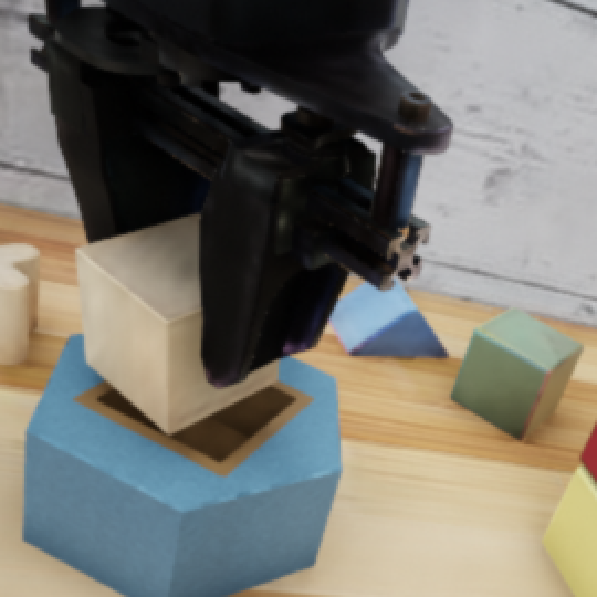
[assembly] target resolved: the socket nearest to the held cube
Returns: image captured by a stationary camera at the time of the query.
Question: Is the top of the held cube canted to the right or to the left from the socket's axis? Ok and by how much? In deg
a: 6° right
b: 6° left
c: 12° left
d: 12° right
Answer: b
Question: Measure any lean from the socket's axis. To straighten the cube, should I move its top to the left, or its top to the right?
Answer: Top to the right
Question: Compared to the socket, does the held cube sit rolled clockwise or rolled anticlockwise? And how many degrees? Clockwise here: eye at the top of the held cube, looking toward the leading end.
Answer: Clockwise, 17°
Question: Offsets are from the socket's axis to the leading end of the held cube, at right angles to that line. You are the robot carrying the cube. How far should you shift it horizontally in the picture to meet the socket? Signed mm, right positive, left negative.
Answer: +5 mm
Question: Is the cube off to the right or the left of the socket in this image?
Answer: The left
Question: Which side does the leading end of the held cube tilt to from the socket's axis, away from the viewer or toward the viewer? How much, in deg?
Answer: Away, 6°
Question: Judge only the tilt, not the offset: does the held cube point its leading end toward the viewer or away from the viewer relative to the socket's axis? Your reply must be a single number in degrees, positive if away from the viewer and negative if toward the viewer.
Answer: +6
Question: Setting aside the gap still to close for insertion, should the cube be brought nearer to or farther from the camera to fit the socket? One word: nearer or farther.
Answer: nearer
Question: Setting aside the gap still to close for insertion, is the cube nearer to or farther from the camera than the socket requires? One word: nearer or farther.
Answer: farther
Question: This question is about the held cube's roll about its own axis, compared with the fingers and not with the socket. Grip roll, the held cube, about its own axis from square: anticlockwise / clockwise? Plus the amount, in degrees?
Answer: Clockwise, 1°
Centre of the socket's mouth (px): [202, 399]
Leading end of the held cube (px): [184, 373]
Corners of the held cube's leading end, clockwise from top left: [85, 363], [198, 318], [278, 382], [168, 437]
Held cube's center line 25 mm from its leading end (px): [184, 280]
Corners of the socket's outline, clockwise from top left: [94, 399], [187, 345], [297, 398], [220, 463]
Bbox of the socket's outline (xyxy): [94, 345, 297, 463]
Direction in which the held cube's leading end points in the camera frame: [-0.22, 0.76, 0.62]
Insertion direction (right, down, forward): [-0.30, 0.81, 0.50]
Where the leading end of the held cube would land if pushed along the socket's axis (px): [182, 389]
